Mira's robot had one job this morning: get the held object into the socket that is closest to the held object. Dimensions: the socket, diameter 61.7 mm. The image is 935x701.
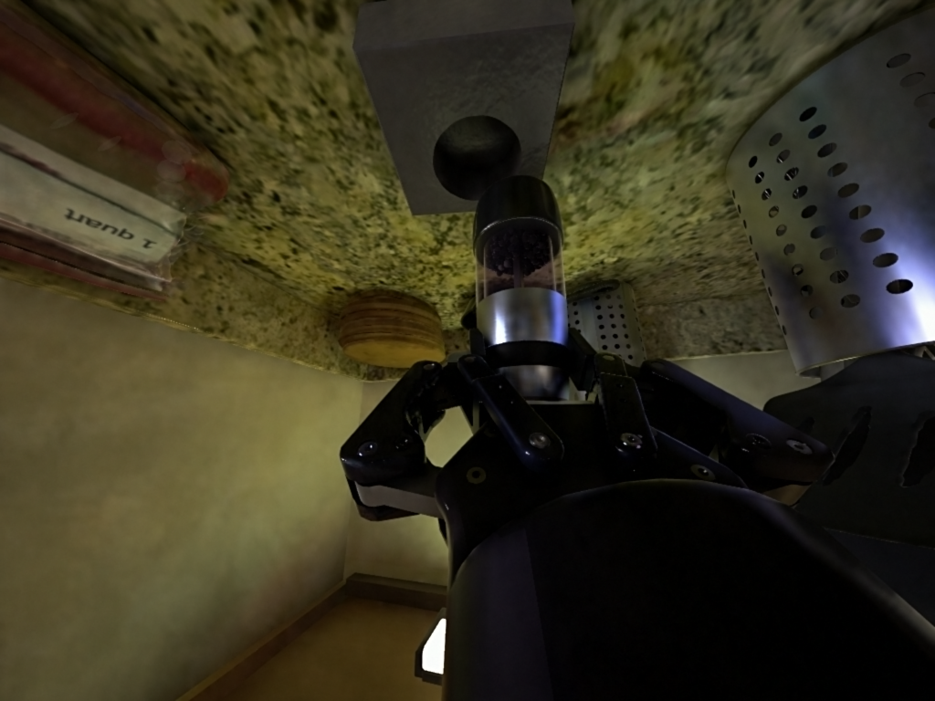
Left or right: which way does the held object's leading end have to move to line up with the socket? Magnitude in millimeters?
24.8 mm left
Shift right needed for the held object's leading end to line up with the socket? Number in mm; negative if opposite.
-24.8
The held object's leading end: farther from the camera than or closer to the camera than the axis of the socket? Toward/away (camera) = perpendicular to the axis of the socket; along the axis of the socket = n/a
Farther
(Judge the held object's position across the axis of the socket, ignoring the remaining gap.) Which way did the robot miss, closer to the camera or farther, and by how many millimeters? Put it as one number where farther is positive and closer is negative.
+16.8 mm
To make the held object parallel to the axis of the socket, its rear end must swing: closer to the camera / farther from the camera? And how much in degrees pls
0°
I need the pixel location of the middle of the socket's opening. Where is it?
[477, 164]
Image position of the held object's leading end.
[514, 207]
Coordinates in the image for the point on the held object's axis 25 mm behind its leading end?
[516, 236]
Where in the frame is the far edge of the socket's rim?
[481, 200]
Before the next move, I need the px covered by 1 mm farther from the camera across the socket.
1.3
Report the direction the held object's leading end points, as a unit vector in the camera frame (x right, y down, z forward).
[0.01, -0.96, 0.29]
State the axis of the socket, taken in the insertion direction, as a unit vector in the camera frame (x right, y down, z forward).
[-0.01, -0.96, 0.29]
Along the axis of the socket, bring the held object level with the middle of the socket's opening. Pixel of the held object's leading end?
[512, 180]
